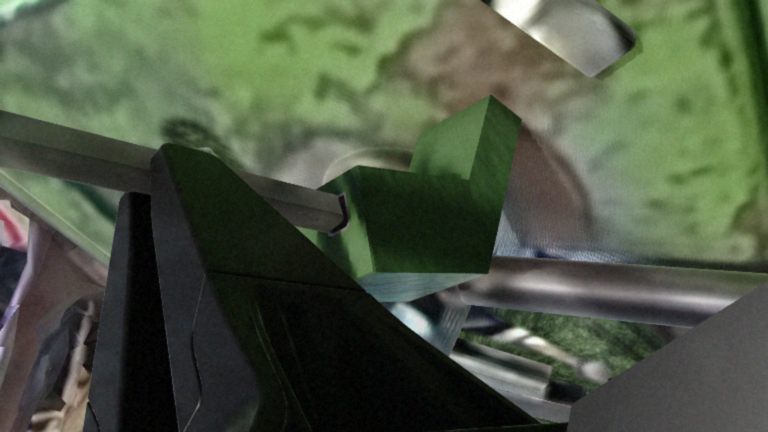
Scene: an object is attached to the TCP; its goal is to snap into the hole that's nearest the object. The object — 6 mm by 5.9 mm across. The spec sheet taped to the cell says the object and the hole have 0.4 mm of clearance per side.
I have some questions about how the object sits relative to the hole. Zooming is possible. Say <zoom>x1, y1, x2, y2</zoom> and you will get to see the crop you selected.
<zoom>260, 140, 390, 270</zoom>
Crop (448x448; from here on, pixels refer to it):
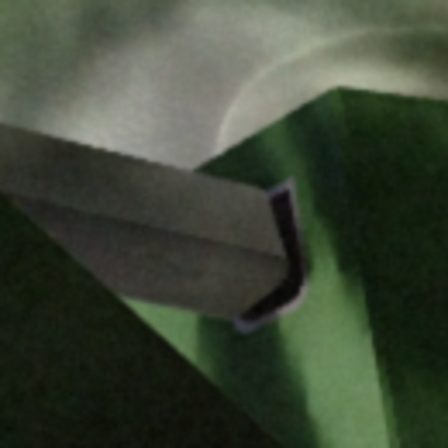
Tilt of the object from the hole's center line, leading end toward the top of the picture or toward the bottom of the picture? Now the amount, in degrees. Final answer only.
6 degrees down
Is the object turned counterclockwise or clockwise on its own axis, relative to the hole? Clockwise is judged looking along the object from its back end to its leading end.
counterclockwise
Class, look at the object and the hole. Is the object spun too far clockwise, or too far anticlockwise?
anticlockwise
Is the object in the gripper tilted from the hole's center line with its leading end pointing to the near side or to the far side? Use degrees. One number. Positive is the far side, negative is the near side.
5
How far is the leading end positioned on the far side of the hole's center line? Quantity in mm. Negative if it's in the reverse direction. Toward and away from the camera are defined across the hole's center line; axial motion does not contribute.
-2
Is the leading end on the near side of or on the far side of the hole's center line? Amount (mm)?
2 mm to the near side
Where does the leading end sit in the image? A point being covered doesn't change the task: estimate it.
(255, 261)
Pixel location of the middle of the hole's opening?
(263, 259)
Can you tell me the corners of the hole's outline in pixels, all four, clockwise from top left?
(222, 224), (288, 188), (305, 294), (238, 328)
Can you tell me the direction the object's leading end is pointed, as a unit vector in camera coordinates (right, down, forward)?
[0.68, 0.16, 0.71]
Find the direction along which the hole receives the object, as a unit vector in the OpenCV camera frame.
[0.75, 0.06, 0.66]
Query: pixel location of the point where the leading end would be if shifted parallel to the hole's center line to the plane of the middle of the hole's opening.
(281, 262)
